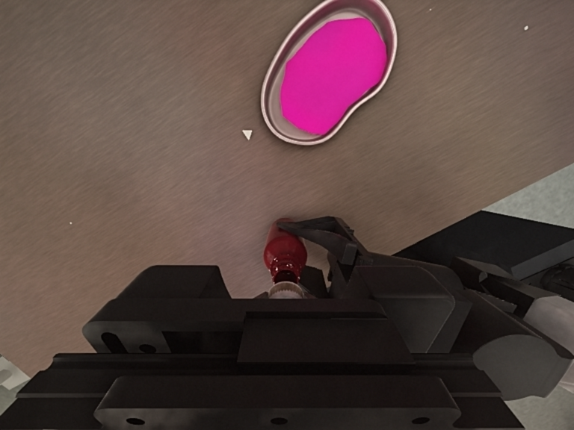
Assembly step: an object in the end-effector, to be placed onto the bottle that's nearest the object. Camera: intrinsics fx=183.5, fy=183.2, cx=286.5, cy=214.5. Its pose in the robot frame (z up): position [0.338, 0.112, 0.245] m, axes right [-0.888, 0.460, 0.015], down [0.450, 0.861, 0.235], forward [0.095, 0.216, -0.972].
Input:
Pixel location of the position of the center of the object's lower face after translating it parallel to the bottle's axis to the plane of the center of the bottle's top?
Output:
[285, 282]
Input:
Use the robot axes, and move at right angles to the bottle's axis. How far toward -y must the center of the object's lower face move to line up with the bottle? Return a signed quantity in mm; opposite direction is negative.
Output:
2.2
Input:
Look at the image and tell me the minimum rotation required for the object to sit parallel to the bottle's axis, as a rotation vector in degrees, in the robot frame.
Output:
[5, -2, 0]
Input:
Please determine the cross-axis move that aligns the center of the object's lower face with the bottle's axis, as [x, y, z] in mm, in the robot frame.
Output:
[-1.7, -2.2, 0.0]
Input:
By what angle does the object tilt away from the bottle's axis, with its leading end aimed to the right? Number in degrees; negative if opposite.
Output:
-0.5
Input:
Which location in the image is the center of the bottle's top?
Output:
[285, 279]
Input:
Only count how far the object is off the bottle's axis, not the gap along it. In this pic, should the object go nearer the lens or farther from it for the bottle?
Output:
Nearer
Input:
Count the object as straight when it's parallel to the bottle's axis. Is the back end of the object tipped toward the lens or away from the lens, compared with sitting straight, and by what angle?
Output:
Away from the lens, 5.2°
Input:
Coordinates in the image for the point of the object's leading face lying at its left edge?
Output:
[267, 296]
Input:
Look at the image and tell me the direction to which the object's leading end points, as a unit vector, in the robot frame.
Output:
[-0.03, -0.08, -1.00]
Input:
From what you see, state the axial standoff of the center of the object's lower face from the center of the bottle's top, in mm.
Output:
19.5 mm
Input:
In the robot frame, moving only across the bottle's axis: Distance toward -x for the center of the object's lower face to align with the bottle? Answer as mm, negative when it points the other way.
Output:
1.7
